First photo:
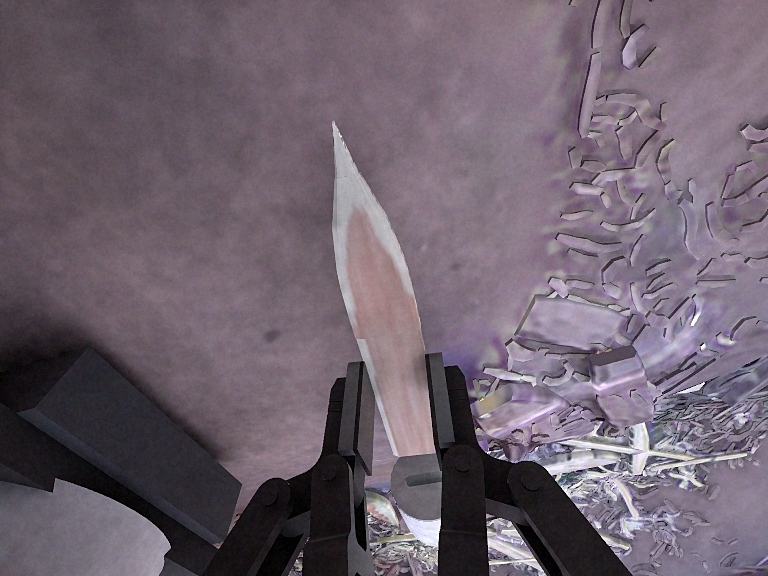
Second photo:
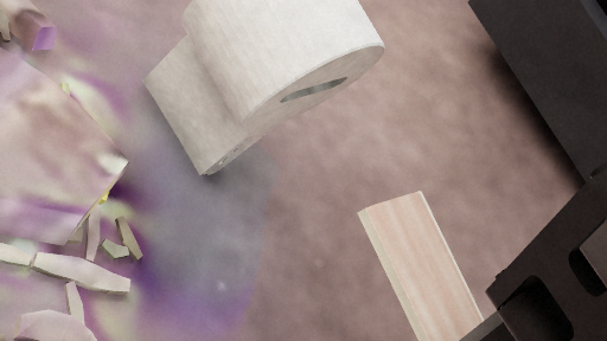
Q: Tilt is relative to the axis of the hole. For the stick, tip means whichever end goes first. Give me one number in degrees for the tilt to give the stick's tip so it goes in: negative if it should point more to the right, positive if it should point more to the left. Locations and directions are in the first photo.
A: -3.6°
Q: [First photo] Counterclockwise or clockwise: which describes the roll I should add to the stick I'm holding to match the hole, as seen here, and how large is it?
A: Counterclockwise, 2.4°.
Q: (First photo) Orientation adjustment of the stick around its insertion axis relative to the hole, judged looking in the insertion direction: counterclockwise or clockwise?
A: counterclockwise
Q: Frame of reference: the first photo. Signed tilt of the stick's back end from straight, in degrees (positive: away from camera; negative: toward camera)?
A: +2.8°
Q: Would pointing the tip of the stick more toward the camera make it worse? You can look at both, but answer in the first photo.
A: Yes
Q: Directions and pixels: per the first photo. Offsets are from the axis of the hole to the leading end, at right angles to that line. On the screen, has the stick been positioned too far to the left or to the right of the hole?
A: It has been positioned too far to the right.
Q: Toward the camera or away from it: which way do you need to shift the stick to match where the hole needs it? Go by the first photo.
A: Away
